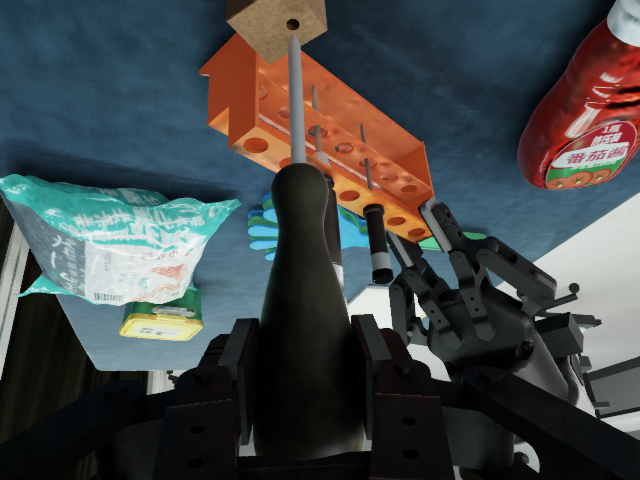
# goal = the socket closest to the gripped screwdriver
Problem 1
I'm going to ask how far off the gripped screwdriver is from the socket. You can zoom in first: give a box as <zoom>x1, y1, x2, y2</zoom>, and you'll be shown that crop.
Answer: <zoom>240, 0, 340, 100</zoom>
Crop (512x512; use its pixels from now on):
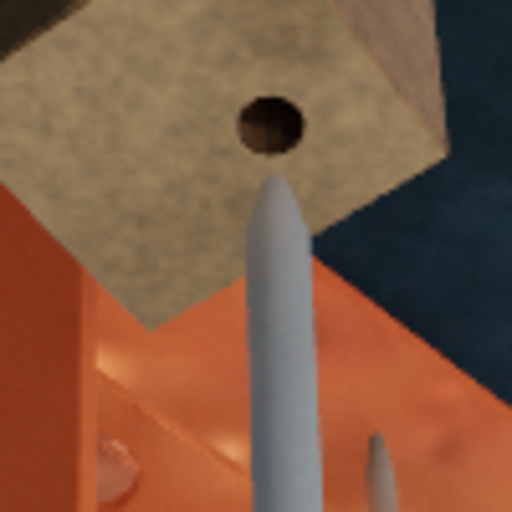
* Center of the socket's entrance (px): [270, 126]
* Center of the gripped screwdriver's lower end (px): [274, 187]
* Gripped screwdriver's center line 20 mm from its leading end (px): [280, 341]
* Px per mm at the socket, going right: 10.9
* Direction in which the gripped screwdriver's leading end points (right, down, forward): [-0.05, -0.87, 0.49]
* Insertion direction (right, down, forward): [-0.07, -0.88, 0.47]
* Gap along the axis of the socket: 10.1 mm
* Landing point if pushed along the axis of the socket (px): [270, 111]
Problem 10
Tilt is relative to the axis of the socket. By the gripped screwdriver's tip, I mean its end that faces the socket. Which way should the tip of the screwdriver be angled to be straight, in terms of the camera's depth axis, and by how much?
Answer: Toward the camera, 1.9°
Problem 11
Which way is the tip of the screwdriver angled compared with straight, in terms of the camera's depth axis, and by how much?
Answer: Away from the camera, 1.9°
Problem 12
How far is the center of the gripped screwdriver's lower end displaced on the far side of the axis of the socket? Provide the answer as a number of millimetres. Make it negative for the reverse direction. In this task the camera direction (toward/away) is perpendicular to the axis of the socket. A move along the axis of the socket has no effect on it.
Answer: -1.5
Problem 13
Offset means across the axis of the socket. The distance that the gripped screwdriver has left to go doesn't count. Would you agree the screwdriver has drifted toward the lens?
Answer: Yes
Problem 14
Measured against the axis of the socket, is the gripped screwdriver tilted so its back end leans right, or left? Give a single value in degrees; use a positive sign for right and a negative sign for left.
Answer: -0.9
